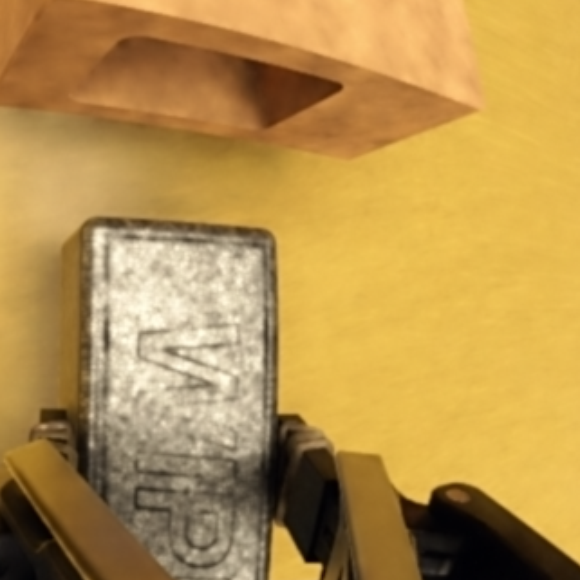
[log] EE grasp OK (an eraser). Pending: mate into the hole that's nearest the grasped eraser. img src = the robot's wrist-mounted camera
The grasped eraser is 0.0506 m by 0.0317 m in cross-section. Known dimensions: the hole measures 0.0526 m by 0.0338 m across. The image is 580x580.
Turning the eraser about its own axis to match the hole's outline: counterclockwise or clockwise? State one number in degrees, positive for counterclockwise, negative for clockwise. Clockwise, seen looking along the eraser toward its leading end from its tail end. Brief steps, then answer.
Across its leading end, its midline runs from (73, 225) to (249, 236)
Matched to the hole, that would run from (77, 222) to (243, 239)
So it's rolled about 8° counterclockwise
So: -8
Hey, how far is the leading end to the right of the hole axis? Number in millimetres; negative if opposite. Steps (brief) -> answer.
Leading end at (165, 230), hole at (207, 89)
Gap along the axis ≈ 23.5 mm
Pushed straight in, it lands at (162, 143)
Its miss has a component of 47.3 px left
Scale that way ≈ 4.2 px/mm
Offset = 47.3 / 4.2 = 11.3 mm
So: -11.3
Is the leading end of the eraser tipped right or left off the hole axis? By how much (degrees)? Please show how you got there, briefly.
Leading end at (165, 230)
50 mm back along its center line: (165, 427)
If it were straight, that would be at (167, 427)
The difference has a component of 2.1 px left
At about 3.95 px/mm, that's 2.1 / 3.95 = 0.5 mm
Its tail end leans asin(0.5 / 50) = 1° that way, so its leading end points right
So: 1° right
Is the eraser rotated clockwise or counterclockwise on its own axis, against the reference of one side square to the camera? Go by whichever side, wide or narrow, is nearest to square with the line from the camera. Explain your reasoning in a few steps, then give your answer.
Across its leading end, its midline runs from (73, 225) to (249, 236)
Square to the camera, that would run from (73, 232) to (258, 230)
So it's rolled about 19° clockwise
So: Clockwise
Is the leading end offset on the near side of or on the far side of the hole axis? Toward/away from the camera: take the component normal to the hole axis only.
Far side
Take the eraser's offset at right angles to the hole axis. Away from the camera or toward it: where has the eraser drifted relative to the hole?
Away from it
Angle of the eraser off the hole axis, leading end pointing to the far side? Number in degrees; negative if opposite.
0
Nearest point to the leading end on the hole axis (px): (214, 195)
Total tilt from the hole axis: 1°
